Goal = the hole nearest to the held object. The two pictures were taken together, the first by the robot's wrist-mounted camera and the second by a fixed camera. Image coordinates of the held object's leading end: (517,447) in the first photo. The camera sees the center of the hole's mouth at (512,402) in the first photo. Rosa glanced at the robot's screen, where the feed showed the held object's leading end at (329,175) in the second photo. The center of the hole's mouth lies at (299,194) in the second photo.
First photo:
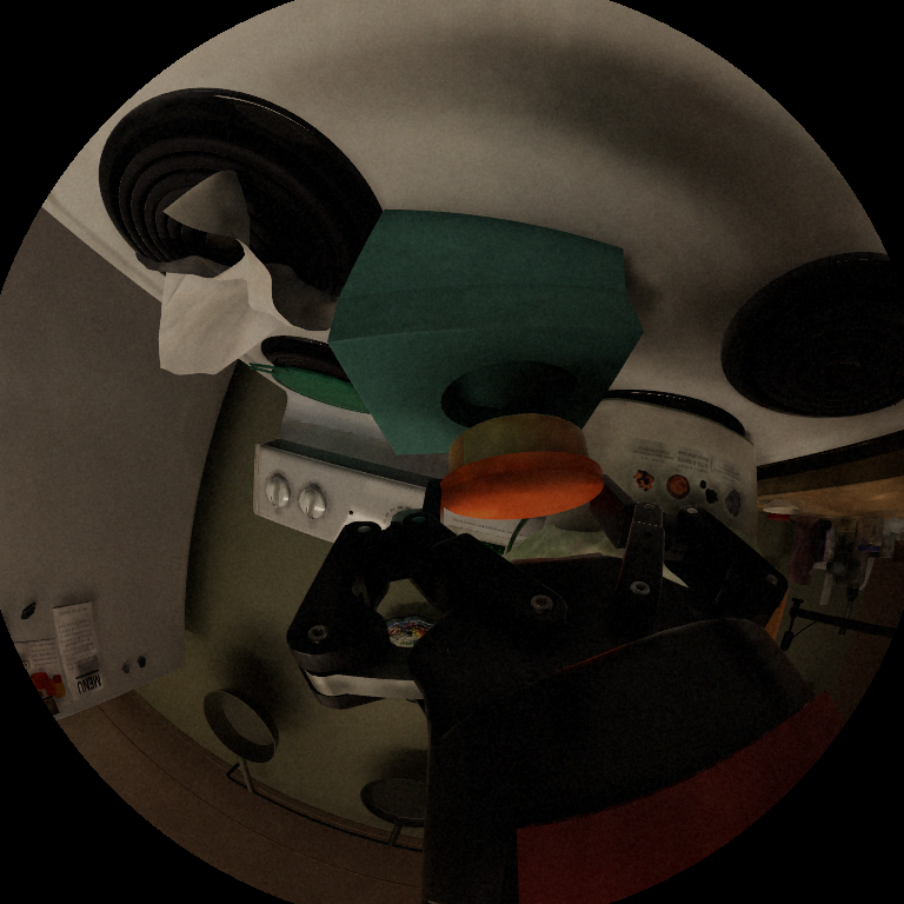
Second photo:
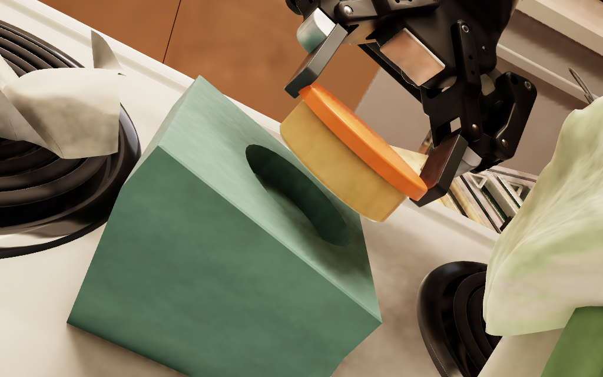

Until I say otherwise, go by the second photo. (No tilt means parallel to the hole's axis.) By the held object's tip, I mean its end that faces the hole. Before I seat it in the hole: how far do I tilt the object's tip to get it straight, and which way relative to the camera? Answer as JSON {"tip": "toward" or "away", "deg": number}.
{"tip": "away", "deg": 4}
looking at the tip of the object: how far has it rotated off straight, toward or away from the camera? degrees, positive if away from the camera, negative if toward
-4°
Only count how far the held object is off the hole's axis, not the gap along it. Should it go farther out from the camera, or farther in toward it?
Farther out from the camera, 9.0 mm.
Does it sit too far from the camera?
No.
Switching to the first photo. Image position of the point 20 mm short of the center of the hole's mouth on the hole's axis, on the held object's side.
(516,439)
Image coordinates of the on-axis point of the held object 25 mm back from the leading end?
(522,495)
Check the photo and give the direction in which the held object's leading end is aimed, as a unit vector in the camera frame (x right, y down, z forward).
[-0.01, -0.90, 0.43]
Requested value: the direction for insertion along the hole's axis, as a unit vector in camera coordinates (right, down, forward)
[-0.02, -0.93, 0.36]
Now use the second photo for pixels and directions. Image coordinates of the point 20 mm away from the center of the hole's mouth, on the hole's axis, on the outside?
(326,166)
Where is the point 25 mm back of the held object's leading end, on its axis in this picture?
(365,137)
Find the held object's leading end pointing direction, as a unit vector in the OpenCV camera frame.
[-0.66, 0.72, 0.20]
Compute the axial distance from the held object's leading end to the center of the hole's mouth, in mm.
20.2 mm
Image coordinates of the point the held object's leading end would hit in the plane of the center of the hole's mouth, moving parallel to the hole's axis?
(302,203)
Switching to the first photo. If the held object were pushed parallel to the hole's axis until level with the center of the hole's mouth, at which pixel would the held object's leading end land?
(513,411)
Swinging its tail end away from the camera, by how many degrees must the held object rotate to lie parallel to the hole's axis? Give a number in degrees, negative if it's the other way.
4
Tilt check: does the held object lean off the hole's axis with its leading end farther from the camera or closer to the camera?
farther
